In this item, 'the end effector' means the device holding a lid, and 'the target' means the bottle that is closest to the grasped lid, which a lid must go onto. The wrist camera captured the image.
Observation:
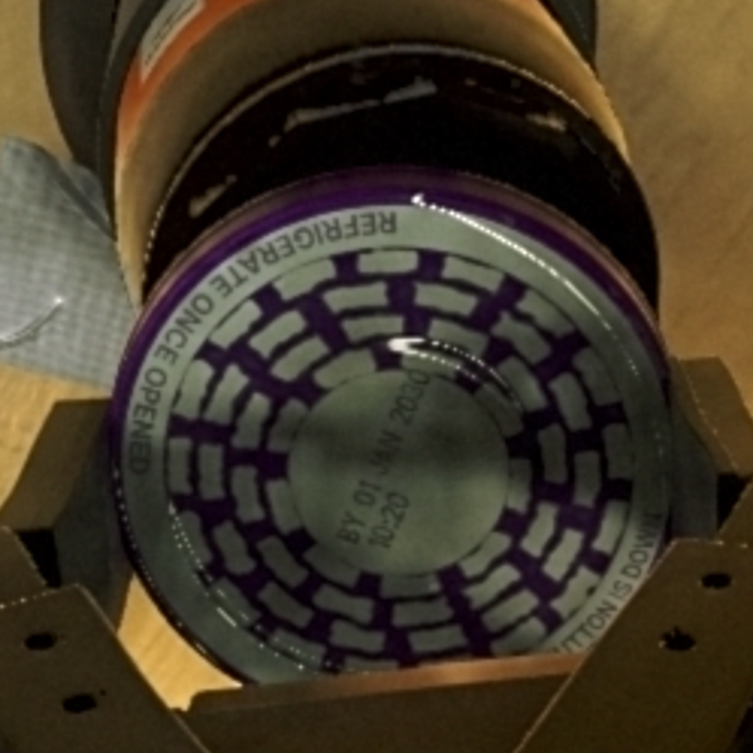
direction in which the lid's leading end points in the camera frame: [-0.04, -0.40, 0.92]
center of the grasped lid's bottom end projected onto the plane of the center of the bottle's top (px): [390, 420]
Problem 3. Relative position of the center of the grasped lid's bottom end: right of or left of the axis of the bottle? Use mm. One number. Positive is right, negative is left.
-6
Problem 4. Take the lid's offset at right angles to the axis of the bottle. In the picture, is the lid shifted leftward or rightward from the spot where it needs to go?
It's shifted leftward.
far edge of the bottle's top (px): [476, 547]
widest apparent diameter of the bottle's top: 504 px
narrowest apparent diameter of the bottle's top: 450 px
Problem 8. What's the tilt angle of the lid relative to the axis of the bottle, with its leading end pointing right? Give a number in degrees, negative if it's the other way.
4
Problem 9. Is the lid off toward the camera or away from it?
away
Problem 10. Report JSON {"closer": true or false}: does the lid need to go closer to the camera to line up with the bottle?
{"closer": true}
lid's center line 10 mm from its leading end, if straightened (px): [410, 494]
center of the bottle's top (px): [417, 344]
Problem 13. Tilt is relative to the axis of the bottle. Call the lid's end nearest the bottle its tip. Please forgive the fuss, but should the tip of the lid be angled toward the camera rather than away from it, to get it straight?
Yes
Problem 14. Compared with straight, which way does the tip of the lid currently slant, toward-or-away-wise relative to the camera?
Away from the camera
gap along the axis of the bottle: 8 mm
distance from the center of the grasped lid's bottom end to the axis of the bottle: 11 mm
